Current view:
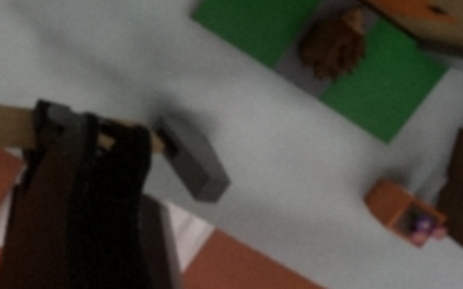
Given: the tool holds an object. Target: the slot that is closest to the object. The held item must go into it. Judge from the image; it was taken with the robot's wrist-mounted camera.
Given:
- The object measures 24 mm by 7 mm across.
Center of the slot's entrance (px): (166, 142)
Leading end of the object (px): (152, 137)
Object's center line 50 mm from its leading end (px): (88, 132)
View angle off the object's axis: 45°
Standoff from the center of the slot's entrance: 22 mm
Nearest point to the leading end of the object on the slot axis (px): (144, 136)
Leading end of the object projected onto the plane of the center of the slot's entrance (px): (174, 143)

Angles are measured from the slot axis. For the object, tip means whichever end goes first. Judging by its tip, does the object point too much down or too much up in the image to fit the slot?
up

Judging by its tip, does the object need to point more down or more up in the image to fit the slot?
down

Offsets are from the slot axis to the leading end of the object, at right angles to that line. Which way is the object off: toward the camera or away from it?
Toward the camera, 7 mm.

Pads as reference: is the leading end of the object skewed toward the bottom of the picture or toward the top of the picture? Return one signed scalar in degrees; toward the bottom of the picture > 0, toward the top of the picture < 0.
0

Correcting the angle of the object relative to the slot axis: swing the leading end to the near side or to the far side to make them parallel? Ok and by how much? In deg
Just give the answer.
Near side, 1°
